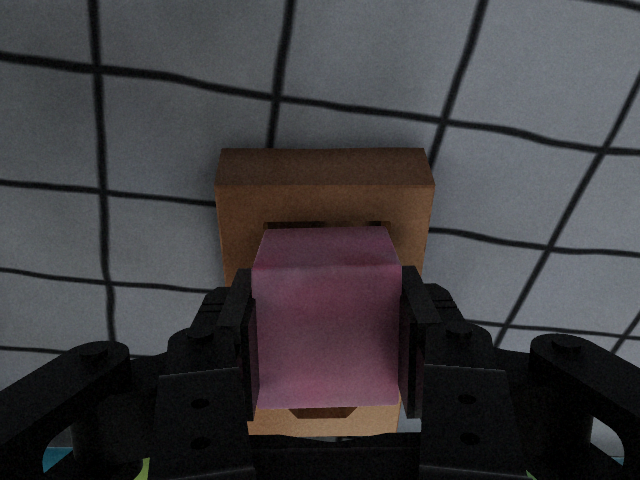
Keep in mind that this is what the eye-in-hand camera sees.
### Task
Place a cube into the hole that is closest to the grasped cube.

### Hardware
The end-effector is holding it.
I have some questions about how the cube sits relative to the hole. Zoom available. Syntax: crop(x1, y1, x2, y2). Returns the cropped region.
crop(190, 150, 470, 430)
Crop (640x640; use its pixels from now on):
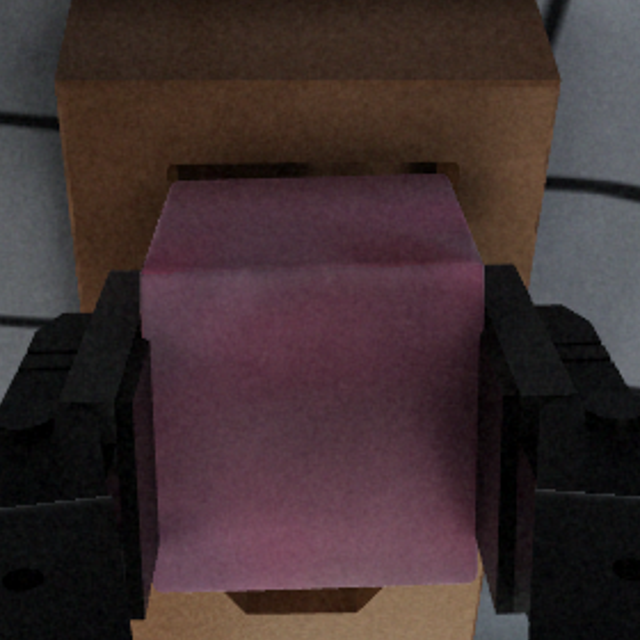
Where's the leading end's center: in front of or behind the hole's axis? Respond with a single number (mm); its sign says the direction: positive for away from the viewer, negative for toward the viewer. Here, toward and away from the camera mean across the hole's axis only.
-1.7
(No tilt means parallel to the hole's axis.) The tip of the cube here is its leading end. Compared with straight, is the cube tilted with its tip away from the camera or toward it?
It's tilted with its tip away from the camera.
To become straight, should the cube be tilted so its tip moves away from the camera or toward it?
It should be tilted so its tip moves toward the camera.
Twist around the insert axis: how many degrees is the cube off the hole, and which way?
2°, counterclockwise
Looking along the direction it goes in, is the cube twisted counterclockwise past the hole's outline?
Yes.
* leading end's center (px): (311, 313)
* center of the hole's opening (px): (310, 279)
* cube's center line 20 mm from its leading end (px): (315, 378)
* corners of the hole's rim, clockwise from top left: (164, 162), (460, 161), (437, 380), (177, 382)
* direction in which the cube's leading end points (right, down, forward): [-0.01, -0.28, 0.96]
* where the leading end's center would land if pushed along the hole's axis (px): (309, 269)
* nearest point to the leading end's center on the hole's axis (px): (312, 324)
